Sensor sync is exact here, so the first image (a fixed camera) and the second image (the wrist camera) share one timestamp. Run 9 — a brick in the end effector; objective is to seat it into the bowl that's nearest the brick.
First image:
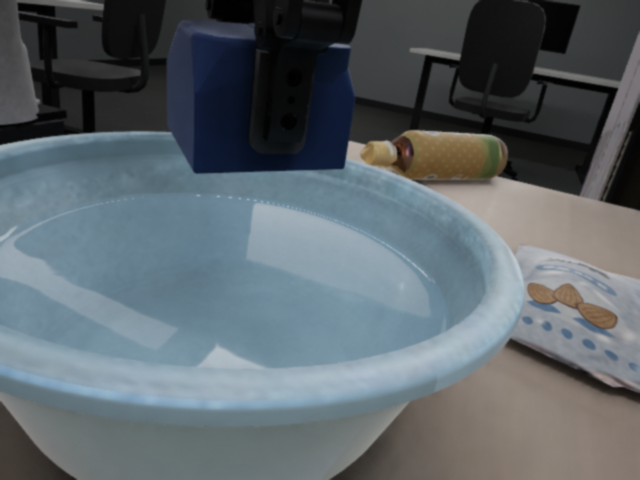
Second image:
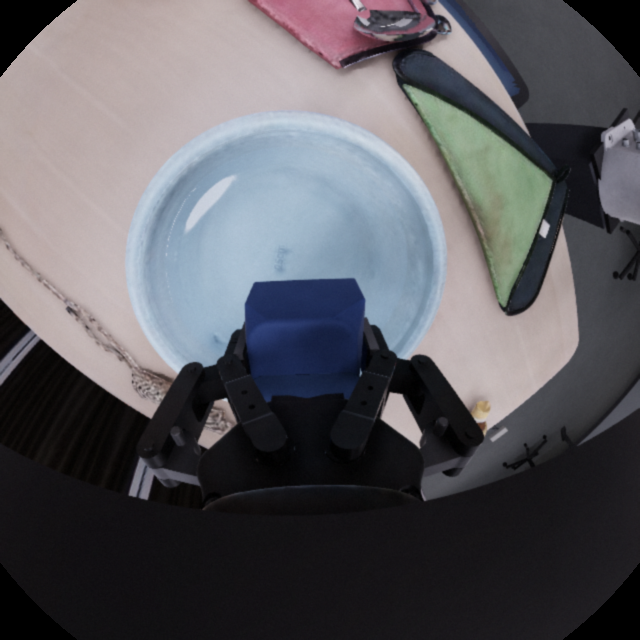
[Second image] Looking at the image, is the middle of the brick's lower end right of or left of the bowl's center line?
Right

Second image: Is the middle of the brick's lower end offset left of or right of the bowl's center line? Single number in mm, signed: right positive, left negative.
12.3

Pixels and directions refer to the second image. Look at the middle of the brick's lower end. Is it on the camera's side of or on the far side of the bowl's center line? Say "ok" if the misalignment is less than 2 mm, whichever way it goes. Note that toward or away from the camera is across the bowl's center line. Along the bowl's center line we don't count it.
Far side

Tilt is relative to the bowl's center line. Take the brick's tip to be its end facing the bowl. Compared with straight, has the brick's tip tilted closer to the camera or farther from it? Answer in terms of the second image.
Farther from the camera.

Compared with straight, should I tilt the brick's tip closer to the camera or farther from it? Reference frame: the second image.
Closer to the camera.
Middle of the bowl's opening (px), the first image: (229, 230)
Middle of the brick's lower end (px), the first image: (251, 146)
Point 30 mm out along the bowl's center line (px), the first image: (234, 167)
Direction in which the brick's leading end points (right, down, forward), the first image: [-0.13, 0.88, 0.46]
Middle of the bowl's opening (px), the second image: (286, 288)
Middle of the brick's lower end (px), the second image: (306, 325)
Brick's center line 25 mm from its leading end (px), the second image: (306, 345)
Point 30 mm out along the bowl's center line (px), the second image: (286, 307)
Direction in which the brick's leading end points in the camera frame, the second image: [-0.06, -0.48, 0.87]
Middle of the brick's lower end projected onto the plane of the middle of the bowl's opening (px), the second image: (303, 300)
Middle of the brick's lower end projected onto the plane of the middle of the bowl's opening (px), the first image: (244, 219)

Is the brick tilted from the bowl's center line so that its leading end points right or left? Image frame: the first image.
Right

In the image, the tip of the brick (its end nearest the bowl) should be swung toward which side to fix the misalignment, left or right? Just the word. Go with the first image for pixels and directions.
left
